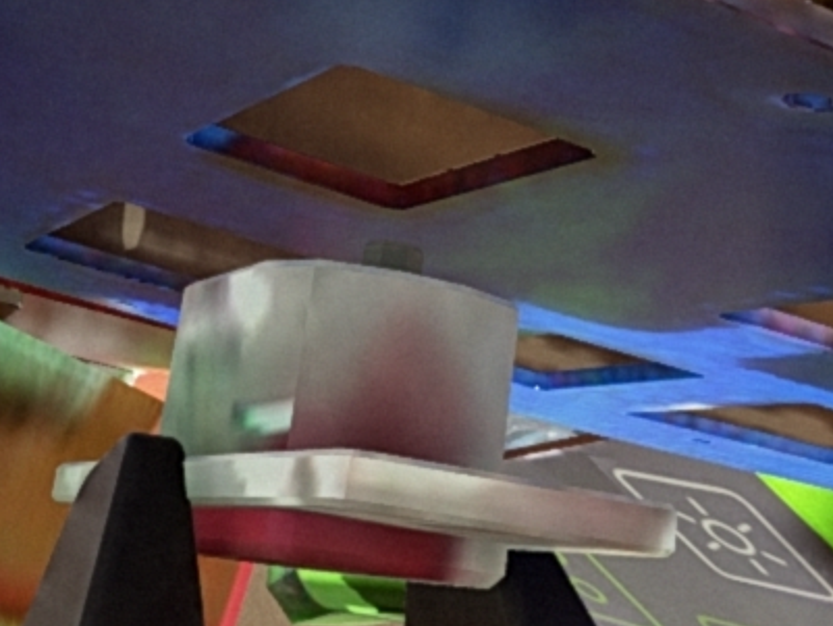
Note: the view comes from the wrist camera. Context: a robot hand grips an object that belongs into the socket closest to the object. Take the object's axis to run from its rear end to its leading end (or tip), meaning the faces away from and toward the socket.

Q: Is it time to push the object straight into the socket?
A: Not yet. Swing the object's rear end 4.4° left, pivoting on its leading end. Shift the object 1.7 mm towards the camera. Then guide it straight in.
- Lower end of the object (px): [351, 257]
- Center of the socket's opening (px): [373, 144]
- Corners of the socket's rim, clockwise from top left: [179, 138], [343, 61], [603, 152], [396, 207]
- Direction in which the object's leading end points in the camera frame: [0.12, -0.93, 0.36]
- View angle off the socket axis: 75.3°
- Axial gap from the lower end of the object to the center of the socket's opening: 8.3 mm
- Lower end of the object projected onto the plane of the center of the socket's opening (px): [374, 150]
